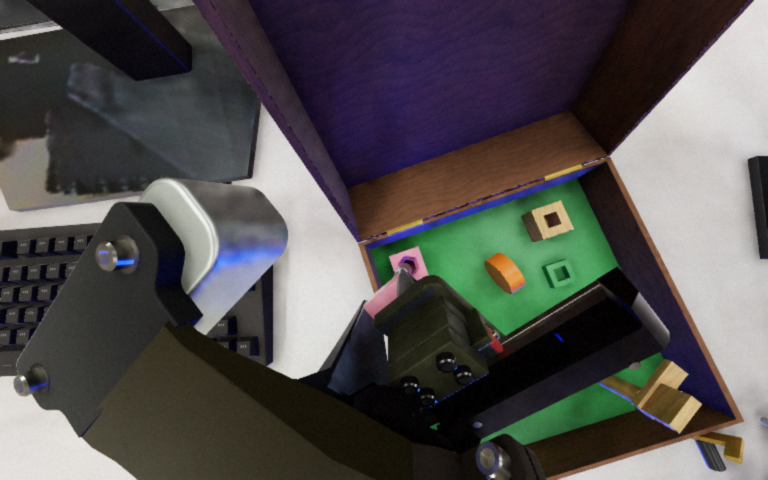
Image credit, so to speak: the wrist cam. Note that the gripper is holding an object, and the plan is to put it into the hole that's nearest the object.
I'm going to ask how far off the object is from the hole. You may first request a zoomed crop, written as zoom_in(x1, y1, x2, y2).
zoom_in(350, 220, 450, 320)
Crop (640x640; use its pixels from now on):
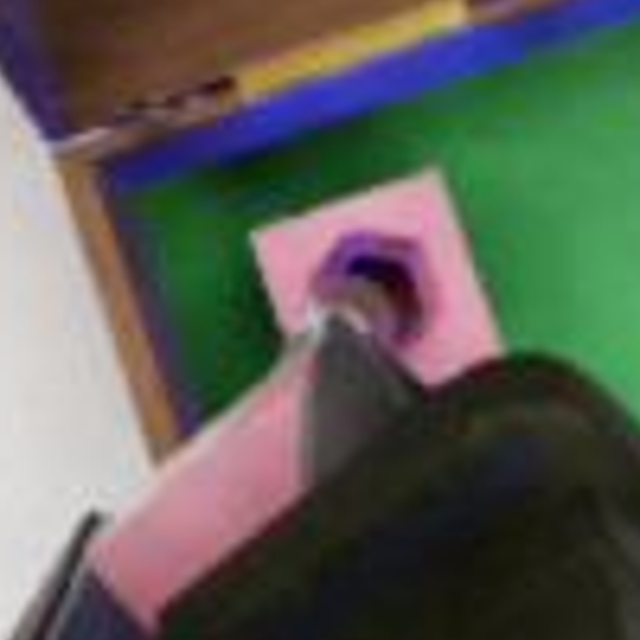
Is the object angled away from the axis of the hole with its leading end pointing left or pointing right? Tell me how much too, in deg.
Right, 10.6°
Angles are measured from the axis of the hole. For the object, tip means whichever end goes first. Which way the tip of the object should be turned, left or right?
It should be turned to the left.
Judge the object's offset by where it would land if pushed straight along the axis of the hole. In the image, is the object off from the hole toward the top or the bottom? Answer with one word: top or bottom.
bottom
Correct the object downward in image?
No
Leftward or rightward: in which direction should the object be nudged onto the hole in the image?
Rightward
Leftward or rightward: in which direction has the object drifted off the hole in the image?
Leftward
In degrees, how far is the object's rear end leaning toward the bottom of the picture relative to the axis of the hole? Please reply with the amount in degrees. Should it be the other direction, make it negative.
18.8
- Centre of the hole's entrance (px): (376, 295)
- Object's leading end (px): (350, 316)
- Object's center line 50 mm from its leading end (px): (259, 467)
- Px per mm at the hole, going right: 7.8
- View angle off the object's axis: 20.5°
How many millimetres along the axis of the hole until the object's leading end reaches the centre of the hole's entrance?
Hard to tell from nearly end-on: probably 0 to 16 mm. A look from the side would help.
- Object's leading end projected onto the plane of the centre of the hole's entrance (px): (350, 317)
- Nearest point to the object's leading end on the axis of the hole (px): (376, 294)
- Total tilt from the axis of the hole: 21.8°
